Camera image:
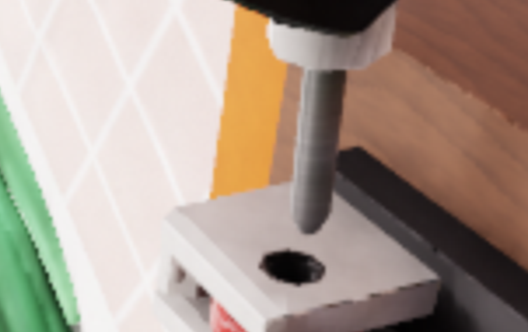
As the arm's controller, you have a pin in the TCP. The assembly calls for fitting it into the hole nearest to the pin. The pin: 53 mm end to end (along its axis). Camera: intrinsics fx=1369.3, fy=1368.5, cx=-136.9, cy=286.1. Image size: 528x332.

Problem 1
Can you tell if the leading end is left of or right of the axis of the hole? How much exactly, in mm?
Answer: 1.1 mm right

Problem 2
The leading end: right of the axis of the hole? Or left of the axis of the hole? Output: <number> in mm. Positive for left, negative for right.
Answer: -1.1

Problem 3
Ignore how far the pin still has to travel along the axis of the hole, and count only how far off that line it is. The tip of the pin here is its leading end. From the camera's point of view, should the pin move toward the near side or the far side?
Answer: Toward the near side.

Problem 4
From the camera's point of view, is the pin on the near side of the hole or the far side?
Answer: The far side.

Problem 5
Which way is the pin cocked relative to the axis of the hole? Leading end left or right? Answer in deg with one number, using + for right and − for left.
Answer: 4

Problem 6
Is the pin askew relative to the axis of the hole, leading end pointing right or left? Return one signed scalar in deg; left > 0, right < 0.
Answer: -4

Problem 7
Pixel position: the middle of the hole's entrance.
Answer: (292,267)

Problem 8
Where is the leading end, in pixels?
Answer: (307,230)

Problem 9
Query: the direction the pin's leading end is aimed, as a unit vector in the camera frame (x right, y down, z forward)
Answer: [0.10, 0.81, 0.57]

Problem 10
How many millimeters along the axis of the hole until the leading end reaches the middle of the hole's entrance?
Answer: 4.0 mm

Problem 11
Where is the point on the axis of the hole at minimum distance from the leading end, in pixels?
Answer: (297,241)

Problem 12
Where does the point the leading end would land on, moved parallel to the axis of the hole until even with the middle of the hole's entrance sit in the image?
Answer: (303,256)

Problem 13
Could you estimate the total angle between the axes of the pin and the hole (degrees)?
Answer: 4
